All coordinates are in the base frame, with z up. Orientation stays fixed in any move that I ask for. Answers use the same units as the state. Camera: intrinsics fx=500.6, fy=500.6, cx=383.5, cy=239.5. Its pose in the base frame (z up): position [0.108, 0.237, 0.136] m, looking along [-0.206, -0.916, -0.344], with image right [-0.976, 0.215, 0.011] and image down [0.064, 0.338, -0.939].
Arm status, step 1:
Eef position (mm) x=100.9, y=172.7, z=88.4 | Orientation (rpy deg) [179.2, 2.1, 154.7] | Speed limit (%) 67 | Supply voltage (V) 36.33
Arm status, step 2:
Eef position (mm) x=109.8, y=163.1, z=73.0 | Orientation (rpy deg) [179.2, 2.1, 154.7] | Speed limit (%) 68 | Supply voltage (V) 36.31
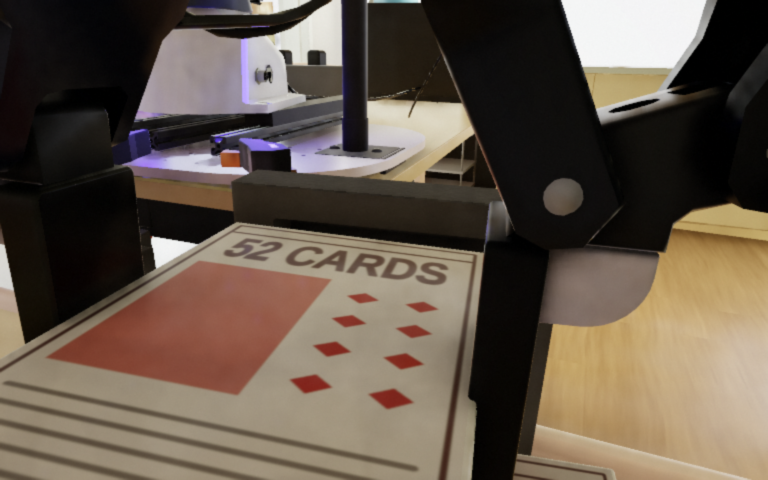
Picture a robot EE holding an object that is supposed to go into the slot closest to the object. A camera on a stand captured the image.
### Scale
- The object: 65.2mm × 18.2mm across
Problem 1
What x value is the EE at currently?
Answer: 109.8
